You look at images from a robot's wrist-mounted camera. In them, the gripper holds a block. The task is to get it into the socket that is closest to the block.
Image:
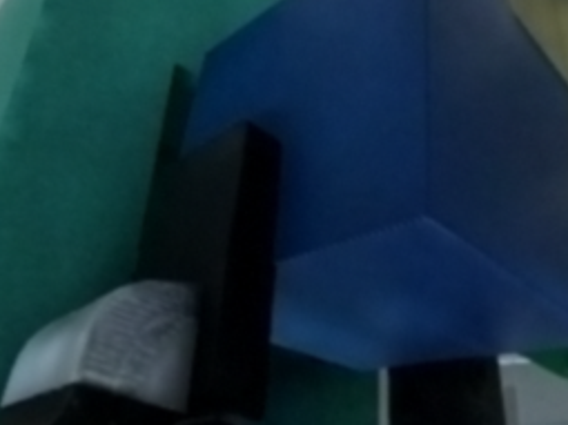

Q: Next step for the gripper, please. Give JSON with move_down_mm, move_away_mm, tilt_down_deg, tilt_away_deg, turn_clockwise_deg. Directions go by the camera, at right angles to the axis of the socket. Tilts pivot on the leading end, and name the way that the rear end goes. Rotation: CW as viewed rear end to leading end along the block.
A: {"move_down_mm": -0.4, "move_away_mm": 0.2, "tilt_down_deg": 0, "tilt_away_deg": 0, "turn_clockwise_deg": -4}
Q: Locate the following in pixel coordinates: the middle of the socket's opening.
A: (265, 224)
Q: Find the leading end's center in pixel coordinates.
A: (285, 218)
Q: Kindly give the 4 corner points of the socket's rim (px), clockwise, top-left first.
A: (174, 62), (350, 164), (346, 368), (122, 323)
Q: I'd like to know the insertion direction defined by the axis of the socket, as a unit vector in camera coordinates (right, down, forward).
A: [-0.75, 0.28, 0.59]
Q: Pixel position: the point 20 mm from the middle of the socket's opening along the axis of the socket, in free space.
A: (335, 197)
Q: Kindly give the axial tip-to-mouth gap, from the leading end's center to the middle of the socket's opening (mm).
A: 6.3 mm
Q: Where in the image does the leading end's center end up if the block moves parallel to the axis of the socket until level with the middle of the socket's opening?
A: (265, 225)
